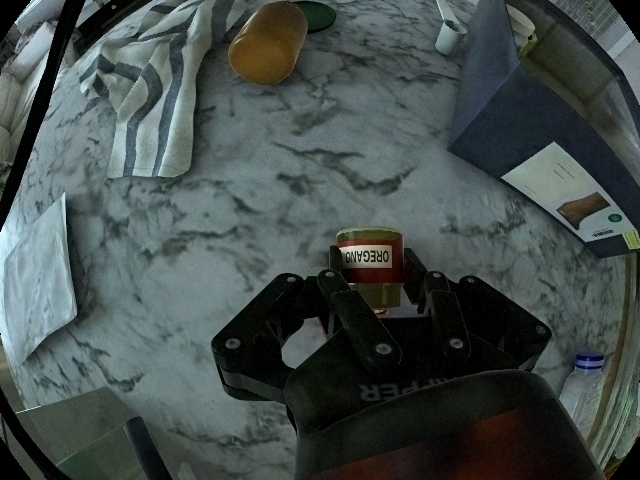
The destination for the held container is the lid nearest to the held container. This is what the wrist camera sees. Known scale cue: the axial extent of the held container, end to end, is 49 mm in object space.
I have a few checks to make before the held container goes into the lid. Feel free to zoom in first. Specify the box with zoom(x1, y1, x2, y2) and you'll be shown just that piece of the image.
zoom(290, 200, 450, 360)
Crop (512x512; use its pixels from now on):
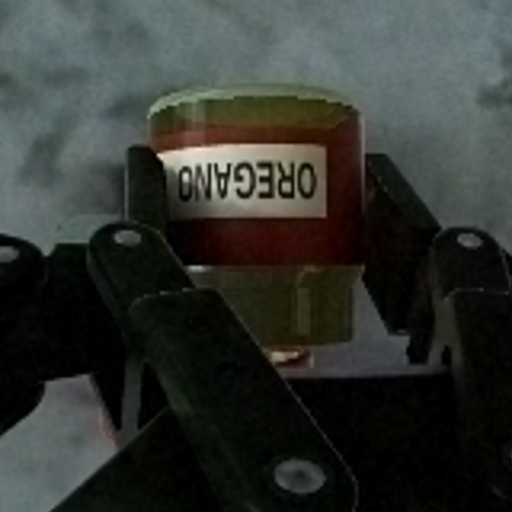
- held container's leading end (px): (255, 340)
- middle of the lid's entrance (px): (204, 362)
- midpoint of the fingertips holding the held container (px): (251, 188)
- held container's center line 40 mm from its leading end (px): (254, 144)
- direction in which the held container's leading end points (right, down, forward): [-0.01, 0.98, -0.18]
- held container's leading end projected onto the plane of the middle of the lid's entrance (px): (256, 356)
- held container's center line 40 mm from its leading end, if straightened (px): (232, 145)
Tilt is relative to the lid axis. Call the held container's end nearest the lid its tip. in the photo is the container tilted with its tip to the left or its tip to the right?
left
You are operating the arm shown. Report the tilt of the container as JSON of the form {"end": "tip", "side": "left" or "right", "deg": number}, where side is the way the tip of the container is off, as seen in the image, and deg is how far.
{"end": "tip", "side": "left", "deg": 6}
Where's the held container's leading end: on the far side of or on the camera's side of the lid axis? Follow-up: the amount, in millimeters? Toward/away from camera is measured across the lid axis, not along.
Can't tell exactly from this view: probably between 8.0 mm to the camera's side and 14.0 mm to the far side. I'd look again from closer, or from another side.
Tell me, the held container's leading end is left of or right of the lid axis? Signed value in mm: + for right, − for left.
10.6
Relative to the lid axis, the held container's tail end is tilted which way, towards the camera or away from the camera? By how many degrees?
away, 1 degree
